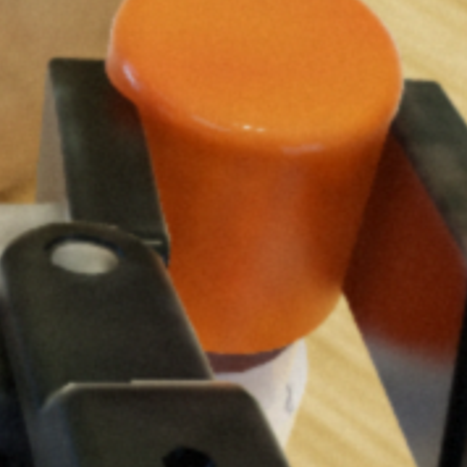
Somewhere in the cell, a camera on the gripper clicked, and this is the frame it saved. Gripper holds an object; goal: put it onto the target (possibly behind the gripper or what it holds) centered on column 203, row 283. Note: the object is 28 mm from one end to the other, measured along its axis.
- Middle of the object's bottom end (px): (210, 248)
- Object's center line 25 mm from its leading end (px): (255, 62)
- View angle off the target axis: 37°
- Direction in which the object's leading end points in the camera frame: [-0.06, 0.77, 0.64]
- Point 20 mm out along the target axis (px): (233, 157)
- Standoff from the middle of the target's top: 6 mm
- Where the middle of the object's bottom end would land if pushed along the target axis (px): (202, 283)
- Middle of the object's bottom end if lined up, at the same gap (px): (211, 247)
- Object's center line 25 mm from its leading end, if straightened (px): (251, 79)

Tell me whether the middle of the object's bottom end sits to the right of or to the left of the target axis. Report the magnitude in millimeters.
0 mm

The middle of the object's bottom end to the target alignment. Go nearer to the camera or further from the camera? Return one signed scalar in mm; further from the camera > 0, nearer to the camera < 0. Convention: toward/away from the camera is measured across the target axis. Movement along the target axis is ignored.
0

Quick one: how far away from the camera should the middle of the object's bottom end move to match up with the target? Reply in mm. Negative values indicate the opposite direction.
0

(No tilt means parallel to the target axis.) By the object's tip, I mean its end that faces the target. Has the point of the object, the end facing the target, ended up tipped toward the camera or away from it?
Toward the camera

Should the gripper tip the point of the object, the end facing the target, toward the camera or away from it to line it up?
Away from it

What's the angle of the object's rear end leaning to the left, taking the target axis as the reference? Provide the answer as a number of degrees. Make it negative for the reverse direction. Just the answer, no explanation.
0
